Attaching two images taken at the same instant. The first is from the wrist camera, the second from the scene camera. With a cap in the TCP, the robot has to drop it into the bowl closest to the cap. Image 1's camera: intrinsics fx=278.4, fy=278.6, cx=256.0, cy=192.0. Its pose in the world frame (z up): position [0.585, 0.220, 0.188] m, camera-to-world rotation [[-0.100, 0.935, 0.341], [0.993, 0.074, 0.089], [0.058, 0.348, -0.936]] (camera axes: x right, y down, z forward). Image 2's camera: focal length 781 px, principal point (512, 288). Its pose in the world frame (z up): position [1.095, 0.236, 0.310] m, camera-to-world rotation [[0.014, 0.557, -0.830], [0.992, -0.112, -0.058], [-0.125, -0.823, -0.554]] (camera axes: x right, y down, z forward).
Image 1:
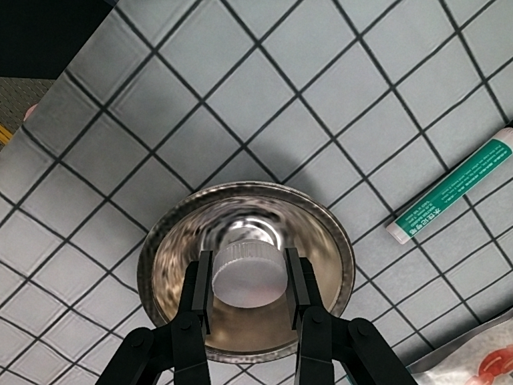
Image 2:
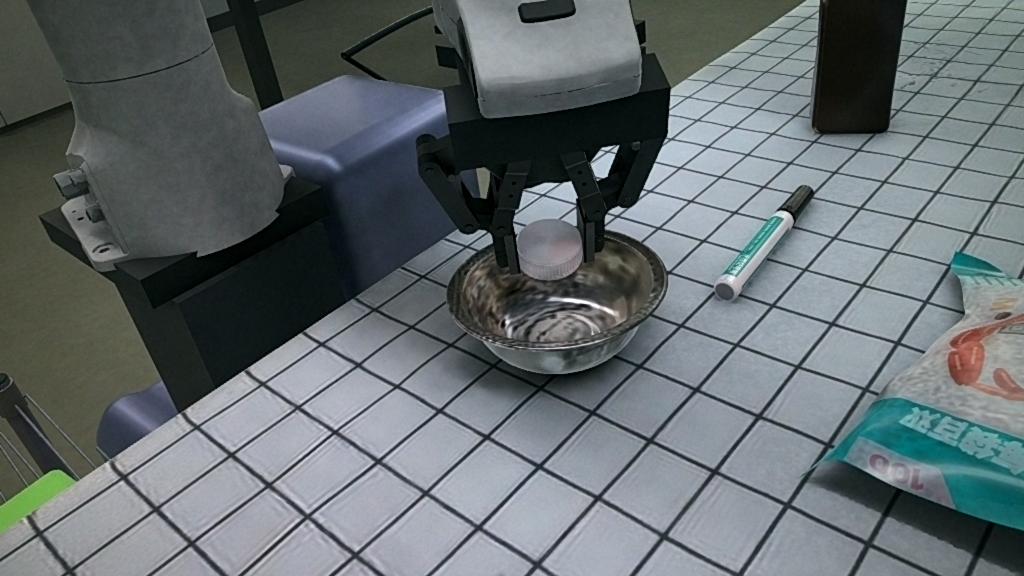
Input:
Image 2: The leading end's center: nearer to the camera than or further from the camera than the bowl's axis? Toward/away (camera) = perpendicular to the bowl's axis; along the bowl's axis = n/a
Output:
Further
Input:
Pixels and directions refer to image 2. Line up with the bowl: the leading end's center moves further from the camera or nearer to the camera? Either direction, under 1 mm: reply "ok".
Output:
Nearer
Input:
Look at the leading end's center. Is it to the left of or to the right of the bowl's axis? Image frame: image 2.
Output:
Left
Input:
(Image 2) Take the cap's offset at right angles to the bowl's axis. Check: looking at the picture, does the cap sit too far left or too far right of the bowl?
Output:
Too far left
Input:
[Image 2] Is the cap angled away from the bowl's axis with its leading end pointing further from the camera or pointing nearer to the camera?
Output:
Further
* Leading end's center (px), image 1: (249, 264)
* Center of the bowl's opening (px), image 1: (249, 284)
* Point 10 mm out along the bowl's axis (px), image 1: (250, 295)
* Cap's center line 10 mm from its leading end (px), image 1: (249, 279)
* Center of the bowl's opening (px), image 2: (555, 279)
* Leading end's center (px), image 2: (549, 257)
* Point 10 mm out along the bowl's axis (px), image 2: (554, 265)
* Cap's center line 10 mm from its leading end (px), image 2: (548, 245)
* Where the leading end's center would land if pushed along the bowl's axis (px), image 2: (550, 264)
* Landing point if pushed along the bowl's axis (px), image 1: (248, 259)
